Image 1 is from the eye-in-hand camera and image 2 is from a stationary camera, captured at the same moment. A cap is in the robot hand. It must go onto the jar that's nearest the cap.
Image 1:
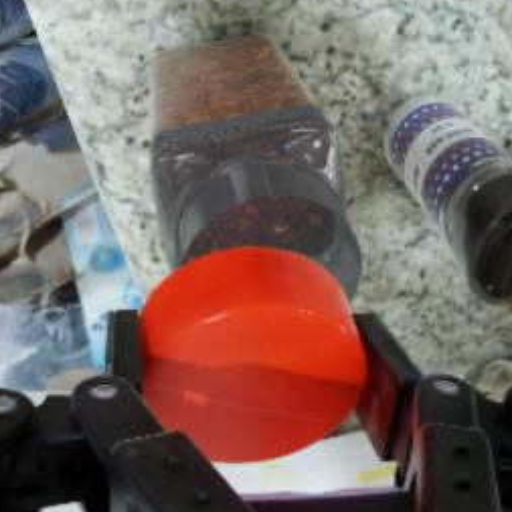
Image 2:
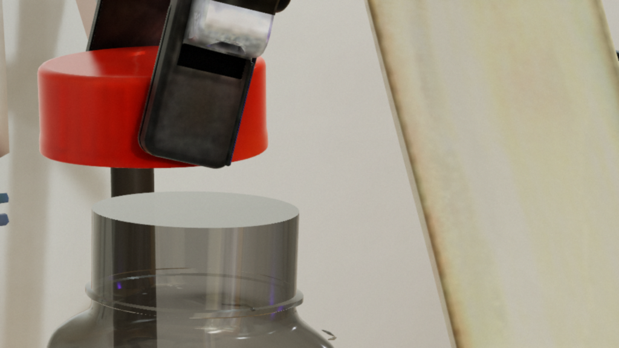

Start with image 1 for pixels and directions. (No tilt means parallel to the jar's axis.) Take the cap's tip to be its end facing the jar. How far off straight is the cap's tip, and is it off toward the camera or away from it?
4°, toward the camera
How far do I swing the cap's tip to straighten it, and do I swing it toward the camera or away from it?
4°, away from the camera
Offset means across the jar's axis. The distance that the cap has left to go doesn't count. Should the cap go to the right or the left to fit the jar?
It should go to the right.
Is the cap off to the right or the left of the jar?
It's off to the left.
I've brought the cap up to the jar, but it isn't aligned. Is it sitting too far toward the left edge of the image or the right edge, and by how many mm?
The left edge, 10 mm
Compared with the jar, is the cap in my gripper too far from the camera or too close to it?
It's too far from the camera.
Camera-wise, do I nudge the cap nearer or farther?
nearer
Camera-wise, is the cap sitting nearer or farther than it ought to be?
farther
